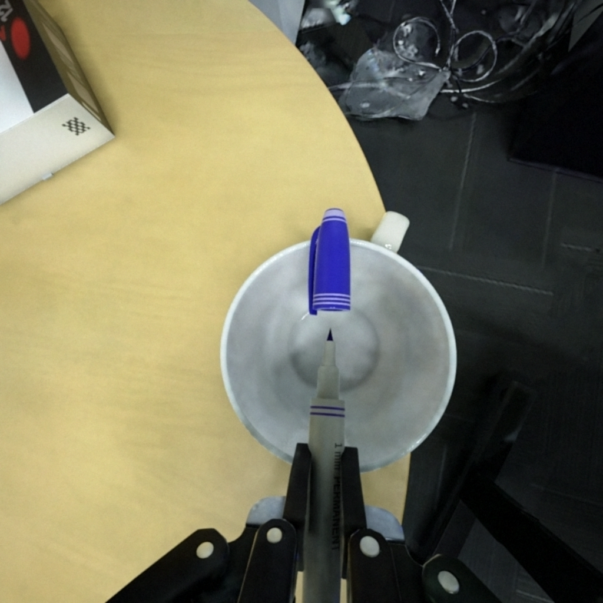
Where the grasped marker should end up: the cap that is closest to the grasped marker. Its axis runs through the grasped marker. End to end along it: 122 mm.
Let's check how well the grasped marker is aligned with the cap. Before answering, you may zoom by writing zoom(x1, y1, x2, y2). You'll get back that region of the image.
zoom(290, 300, 390, 400)
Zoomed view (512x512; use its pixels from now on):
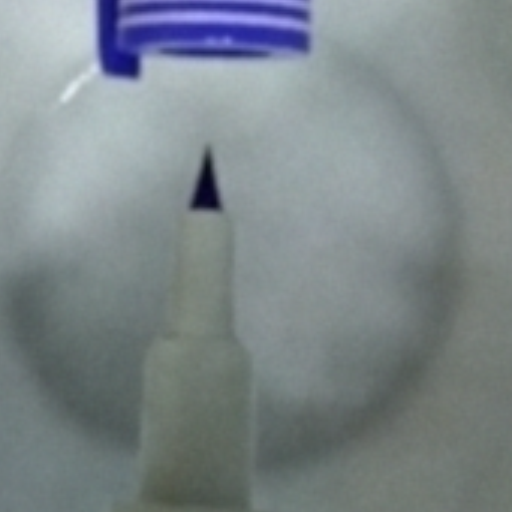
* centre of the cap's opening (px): [213, 52]

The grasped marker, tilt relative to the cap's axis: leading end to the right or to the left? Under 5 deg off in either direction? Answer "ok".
ok
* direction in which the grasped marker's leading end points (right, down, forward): [0.07, -0.92, 0.38]
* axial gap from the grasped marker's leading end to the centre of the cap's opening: 7.9 mm
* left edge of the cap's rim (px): [155, 51]

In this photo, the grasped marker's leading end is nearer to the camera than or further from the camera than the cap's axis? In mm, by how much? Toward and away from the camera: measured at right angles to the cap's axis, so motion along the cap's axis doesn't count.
Unclear from this view: probably between 3.0 mm further and 17.0 mm further. I'd look again from closer, or from another side.

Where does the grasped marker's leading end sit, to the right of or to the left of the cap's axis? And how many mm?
left, 0.3 mm

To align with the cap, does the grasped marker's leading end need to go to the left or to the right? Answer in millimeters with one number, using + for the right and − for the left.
+0.3
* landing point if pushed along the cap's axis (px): [210, 58]
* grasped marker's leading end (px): [208, 138]
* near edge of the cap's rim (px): [214, 46]
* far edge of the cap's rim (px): [213, 57]

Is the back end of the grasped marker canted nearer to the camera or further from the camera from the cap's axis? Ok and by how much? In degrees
nearer, 16 deg

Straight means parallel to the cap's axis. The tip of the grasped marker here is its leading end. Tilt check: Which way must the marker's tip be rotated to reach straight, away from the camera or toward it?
The tip must be rotated 16° toward the camera.
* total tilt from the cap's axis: 16 deg
